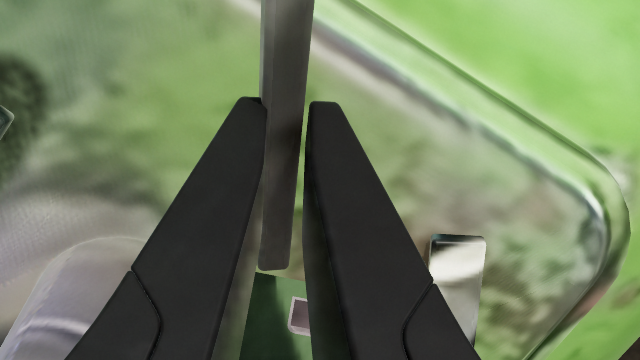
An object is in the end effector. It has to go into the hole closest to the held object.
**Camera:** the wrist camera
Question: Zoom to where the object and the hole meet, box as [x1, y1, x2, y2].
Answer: [150, 110, 400, 360]
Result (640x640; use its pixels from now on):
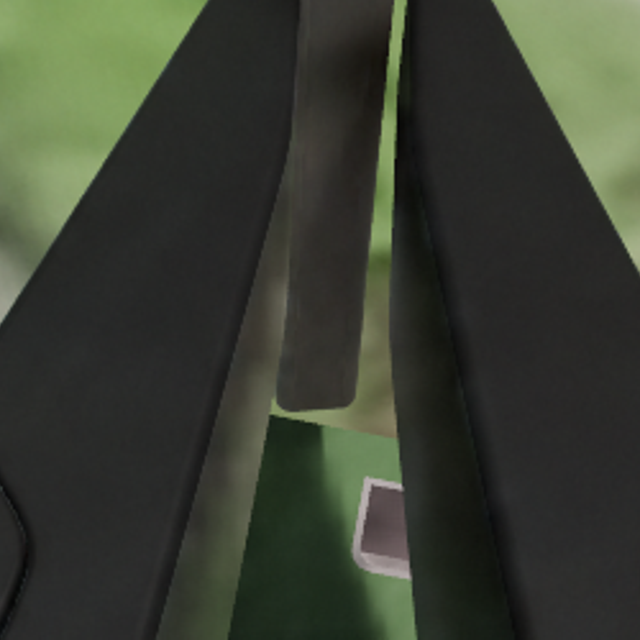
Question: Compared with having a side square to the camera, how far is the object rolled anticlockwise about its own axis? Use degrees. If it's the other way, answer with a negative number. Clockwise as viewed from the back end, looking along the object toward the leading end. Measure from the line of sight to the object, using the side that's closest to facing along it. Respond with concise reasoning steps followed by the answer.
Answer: Across its leading end, its midline runs from (272, 384) to (353, 379)
Square to the camera, that would run from (272, 379) to (353, 384)
So it's rolled about 8° anticlockwise
So: +8
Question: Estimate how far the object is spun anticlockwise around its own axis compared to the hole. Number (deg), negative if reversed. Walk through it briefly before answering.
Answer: Across its leading end, its midline runs from (272, 384) to (353, 379)
Matched to the hole, that would run from (273, 375) to (353, 388)
So it's rolled about 15° anticlockwise
So: +15
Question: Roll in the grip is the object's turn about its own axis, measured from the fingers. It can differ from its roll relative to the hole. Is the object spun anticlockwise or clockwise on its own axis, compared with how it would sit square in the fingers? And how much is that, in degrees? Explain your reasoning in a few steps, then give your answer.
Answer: Across its leading end, its midline runs from (272, 384) to (353, 379)
Square in the fingers, that would run from (272, 380) to (353, 383)
So it's rolled about 7° anticlockwise
So: anticlockwise, 7 deg
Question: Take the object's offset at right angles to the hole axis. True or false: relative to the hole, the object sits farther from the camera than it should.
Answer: True
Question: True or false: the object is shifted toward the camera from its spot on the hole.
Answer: False
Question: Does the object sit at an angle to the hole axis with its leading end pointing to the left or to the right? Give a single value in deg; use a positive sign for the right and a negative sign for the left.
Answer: +3
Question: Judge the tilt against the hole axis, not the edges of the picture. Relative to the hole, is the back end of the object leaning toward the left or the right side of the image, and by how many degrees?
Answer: Toward the left side, 3 degrees
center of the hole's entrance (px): (408, 531)
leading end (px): (313, 382)
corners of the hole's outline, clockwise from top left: (371, 484), (457, 501), (445, 579), (357, 562)
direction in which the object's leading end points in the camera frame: [-0.09, 0.62, 0.78]
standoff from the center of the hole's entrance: 8.4 mm
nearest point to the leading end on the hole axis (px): (423, 477)
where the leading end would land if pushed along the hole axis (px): (303, 438)
